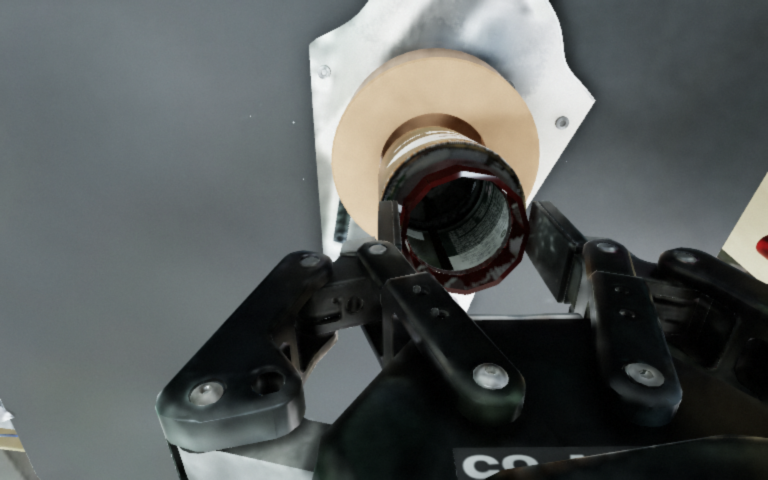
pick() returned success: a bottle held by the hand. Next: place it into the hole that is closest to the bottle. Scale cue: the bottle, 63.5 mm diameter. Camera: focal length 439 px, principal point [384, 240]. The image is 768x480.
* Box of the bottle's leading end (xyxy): [380, 128, 478, 225]
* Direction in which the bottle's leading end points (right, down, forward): [-0.02, -0.32, 0.95]

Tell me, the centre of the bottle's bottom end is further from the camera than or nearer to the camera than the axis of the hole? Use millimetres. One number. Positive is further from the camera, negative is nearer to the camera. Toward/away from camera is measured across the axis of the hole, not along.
4.2
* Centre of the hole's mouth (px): [433, 167]

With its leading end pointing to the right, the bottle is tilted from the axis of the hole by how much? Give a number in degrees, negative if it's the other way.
-6
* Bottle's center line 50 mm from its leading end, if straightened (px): [432, 215]
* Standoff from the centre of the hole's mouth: 6.2 mm
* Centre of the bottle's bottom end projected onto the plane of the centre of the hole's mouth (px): [429, 174]

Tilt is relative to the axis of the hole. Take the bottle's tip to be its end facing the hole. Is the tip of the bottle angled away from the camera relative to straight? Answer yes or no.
yes
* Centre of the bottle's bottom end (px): [429, 178]
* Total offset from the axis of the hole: 5.3 mm
